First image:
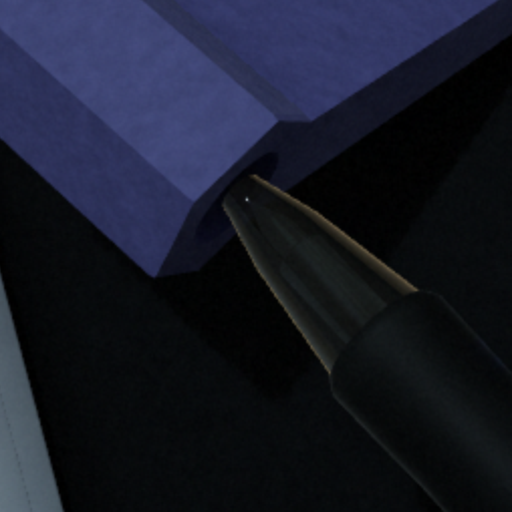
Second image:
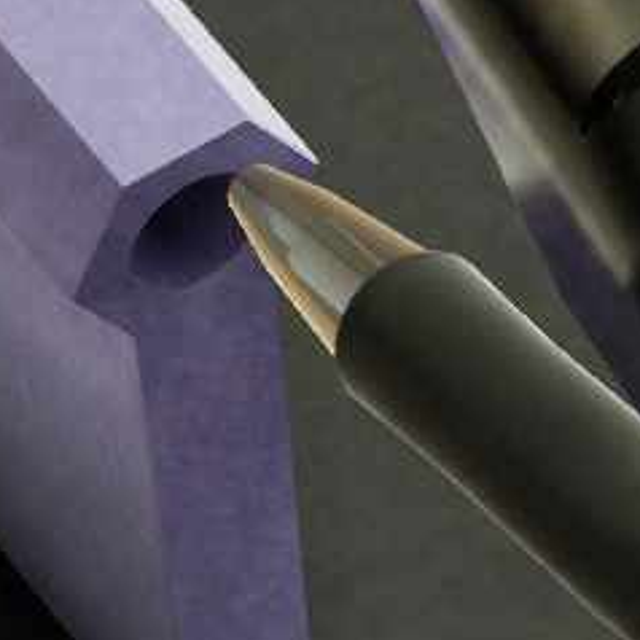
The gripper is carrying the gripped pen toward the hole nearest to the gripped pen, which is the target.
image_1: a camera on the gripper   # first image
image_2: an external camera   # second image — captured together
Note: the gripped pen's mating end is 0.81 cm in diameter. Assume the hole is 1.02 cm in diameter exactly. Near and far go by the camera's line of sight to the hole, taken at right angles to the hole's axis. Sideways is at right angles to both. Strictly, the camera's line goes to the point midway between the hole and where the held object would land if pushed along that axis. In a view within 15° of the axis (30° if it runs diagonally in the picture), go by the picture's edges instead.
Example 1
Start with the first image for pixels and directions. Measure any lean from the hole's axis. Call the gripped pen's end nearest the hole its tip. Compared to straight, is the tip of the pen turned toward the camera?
No

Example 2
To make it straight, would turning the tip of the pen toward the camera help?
Yes

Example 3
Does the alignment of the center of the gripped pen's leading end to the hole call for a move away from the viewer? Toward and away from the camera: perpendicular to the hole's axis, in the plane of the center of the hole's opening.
Yes

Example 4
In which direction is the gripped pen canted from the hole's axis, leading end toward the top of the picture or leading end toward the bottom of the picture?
Up

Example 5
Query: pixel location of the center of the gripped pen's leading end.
[240, 191]

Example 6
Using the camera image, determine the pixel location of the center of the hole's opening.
[236, 198]

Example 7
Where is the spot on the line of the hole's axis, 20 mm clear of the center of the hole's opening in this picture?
[418, 360]

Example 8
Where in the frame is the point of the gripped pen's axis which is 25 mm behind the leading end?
[453, 411]

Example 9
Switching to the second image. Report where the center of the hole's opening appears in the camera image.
[195, 232]

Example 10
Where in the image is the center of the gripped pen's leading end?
[250, 187]

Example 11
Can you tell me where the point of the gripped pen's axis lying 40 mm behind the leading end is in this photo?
[614, 505]

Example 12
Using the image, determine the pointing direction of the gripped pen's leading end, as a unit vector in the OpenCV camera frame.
[-0.60, -0.52, 0.60]

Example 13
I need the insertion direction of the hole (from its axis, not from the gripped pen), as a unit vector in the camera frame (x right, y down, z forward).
[-0.57, -0.65, 0.50]

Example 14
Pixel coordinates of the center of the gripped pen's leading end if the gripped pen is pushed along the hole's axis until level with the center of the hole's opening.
[241, 176]

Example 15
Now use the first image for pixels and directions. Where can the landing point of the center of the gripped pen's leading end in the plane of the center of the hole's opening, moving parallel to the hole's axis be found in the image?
[230, 183]
